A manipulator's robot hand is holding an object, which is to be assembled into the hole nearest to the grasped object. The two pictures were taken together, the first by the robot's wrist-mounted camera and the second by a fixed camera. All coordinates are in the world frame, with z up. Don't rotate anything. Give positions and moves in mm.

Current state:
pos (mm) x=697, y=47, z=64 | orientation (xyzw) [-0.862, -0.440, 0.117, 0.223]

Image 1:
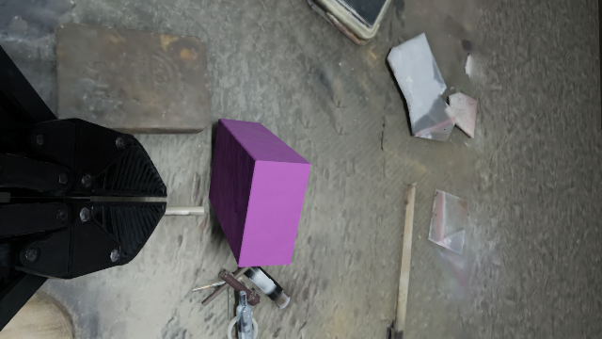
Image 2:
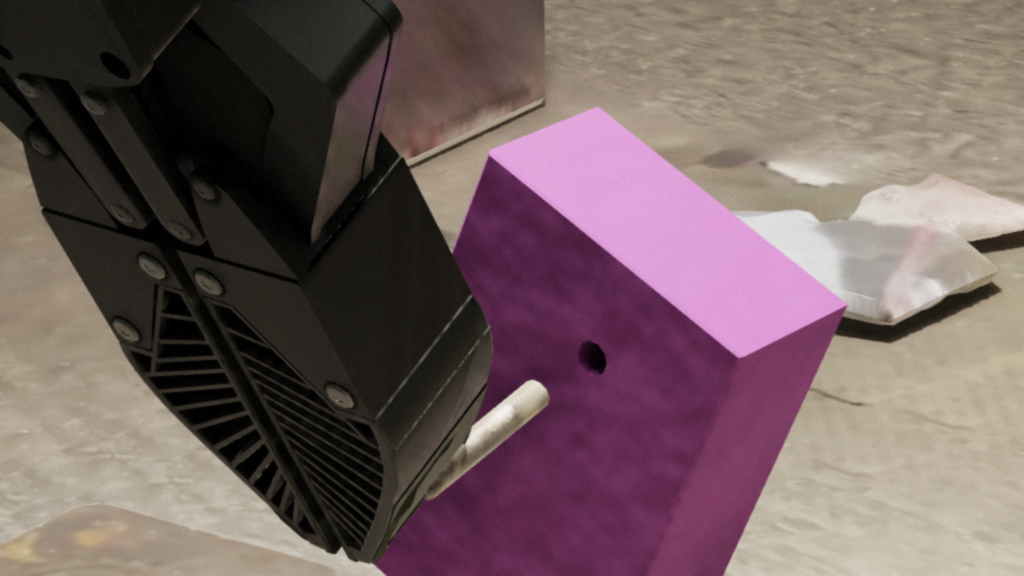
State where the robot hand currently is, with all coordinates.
x=697, y=47, z=64
